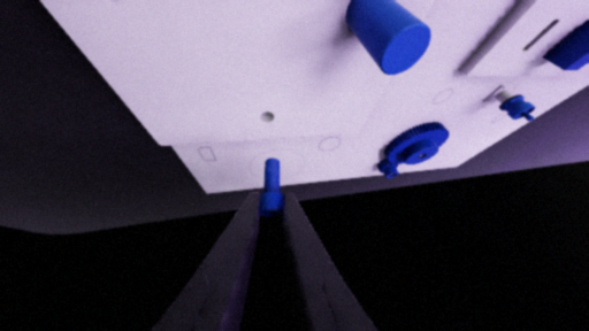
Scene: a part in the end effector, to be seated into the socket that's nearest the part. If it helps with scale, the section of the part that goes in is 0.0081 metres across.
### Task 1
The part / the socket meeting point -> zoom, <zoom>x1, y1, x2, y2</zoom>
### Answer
<zoom>180, 80, 330, 230</zoom>
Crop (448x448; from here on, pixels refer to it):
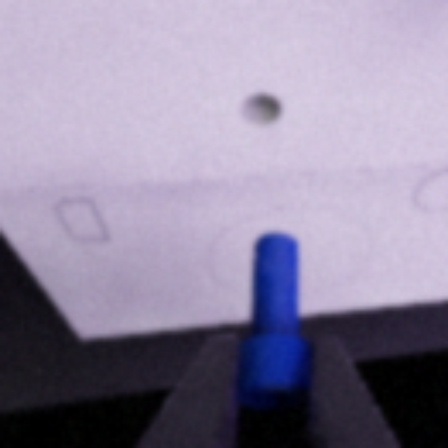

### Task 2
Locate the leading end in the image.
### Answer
[276, 245]

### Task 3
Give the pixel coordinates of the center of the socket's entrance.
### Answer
[261, 110]

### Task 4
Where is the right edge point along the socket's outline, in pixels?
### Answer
[281, 108]

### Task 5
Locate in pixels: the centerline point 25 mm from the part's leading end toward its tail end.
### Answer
[274, 376]

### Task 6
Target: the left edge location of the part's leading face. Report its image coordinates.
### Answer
[254, 245]

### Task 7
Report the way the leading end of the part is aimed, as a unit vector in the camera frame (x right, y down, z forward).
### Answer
[-0.05, -0.84, 0.55]

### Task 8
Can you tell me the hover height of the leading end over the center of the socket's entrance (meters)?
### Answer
0.0376 m

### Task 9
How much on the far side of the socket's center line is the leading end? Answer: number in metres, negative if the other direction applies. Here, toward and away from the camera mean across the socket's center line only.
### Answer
-0.0022

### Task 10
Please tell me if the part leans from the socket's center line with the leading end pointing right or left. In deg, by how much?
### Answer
right, 7°

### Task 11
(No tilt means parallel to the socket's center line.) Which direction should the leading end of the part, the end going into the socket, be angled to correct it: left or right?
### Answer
left

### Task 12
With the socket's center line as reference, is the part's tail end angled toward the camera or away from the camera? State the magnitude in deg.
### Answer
toward, 1°
